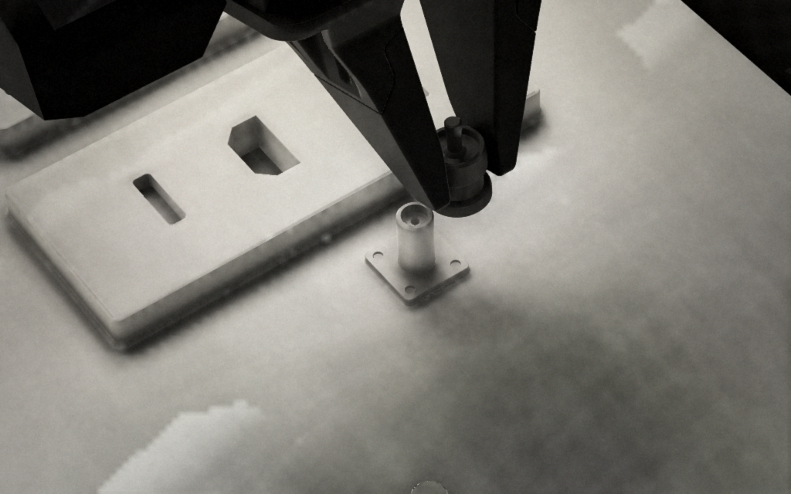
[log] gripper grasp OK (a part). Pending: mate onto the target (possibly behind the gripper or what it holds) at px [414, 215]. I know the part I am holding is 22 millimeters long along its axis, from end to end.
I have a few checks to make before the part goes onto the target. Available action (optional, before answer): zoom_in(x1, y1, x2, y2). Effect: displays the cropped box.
zoom_in(340, 80, 570, 310)
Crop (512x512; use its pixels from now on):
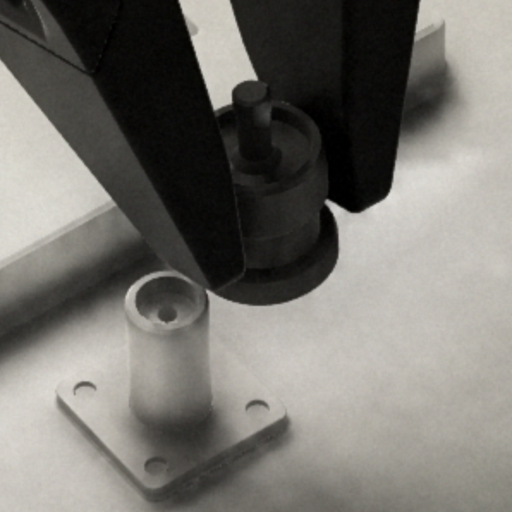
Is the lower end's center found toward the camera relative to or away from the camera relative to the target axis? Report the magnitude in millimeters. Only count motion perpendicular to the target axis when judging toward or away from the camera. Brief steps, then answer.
Lower end at (264, 255), target at (166, 300)
Gap along the axis ≈ 2.6 mm
Pushed straight on, it lands at (264, 272)
Its miss has a component of 24.2 px away from the camera
Scale that way ≈ 7.6 px/mm
Offset = 24.2 / 7.6 = 3.2 mm
So: away, 3.2 mm
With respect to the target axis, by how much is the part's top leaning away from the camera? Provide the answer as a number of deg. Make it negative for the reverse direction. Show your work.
If it were straight, the part would be seen about 42° from end-on
It's seen about 45° from end-on
Its top leans 45 - 42 = 3° away from the camera, so its lower end points toward the camera
So: +3
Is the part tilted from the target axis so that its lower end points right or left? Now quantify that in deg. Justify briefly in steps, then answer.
Lower end at (264, 255)
20 mm back along its center line: (252, 108)
If it were straight, that would be at (261, 116)
The difference has a component of 8.4 px left
At about 10.43 px/mm, that's 8.4 / 10.43 = 0.8 mm
Its top leans asin(0.8 / 20) = 2° that way, so its lower end points right
So: right, 2°
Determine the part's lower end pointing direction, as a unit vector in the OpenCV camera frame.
[0.07, 0.69, 0.72]
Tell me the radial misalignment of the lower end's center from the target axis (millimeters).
10.3 mm
